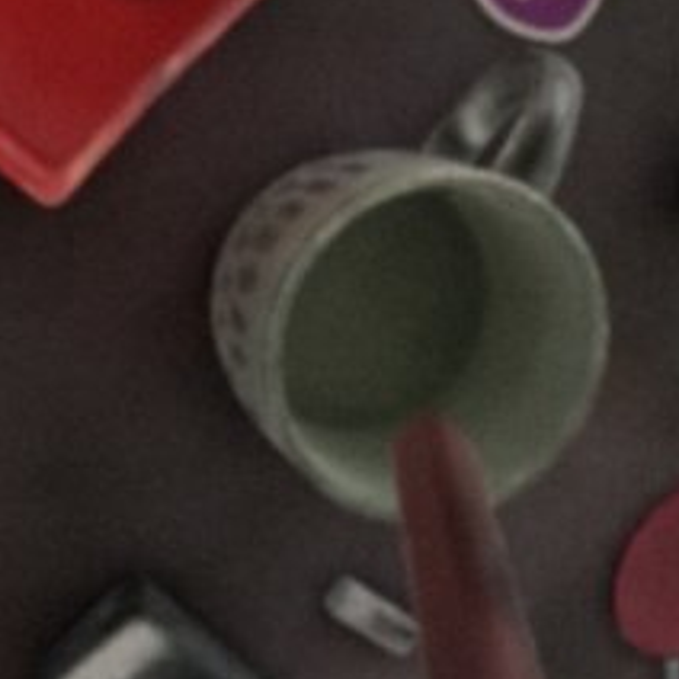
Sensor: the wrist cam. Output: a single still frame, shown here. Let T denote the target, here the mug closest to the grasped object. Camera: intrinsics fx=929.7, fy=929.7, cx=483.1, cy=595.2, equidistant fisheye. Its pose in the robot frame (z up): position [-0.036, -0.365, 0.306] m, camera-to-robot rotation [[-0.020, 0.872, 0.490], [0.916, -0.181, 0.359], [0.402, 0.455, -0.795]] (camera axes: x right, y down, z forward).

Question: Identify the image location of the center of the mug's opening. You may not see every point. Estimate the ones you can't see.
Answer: [447, 353]
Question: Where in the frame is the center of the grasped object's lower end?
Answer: [432, 449]
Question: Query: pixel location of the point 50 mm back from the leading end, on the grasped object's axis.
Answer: [463, 585]
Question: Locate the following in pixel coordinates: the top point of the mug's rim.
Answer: [445, 182]
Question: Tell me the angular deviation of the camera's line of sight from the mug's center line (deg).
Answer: 26°
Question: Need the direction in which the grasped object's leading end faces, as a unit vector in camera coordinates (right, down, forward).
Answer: [-0.16, -0.61, 0.77]
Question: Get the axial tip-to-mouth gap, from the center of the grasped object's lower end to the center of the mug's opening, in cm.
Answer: 3.4 cm
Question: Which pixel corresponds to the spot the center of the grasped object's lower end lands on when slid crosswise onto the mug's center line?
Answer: [503, 389]
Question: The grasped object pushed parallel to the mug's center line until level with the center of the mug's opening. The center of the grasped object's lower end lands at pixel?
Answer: [384, 406]
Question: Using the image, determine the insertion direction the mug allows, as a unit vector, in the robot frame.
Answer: [0.00, 0.00, -1.00]
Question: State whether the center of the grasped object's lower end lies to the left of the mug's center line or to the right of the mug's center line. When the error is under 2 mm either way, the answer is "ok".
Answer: left
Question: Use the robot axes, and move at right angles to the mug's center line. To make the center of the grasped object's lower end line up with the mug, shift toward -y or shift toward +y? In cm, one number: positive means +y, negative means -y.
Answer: 1.7
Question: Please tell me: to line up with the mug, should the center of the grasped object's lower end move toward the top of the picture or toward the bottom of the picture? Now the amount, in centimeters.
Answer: up, 1.2 cm
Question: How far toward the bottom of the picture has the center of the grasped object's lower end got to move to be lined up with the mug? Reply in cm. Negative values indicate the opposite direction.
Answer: -1.2
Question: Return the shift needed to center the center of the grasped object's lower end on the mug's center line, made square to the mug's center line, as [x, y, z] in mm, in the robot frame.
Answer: [-12.2, 17.1, 0.0]
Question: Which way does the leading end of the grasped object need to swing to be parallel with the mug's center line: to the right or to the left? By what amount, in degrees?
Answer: left, 14°
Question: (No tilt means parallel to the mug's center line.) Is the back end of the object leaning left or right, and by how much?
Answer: Left, 14°
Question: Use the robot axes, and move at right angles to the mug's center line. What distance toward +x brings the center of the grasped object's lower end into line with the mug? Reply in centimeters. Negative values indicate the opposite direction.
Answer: -1.2
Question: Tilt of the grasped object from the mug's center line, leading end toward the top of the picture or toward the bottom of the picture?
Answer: up
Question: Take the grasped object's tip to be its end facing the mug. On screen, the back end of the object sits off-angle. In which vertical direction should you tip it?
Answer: Up
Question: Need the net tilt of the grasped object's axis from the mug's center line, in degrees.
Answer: 17°
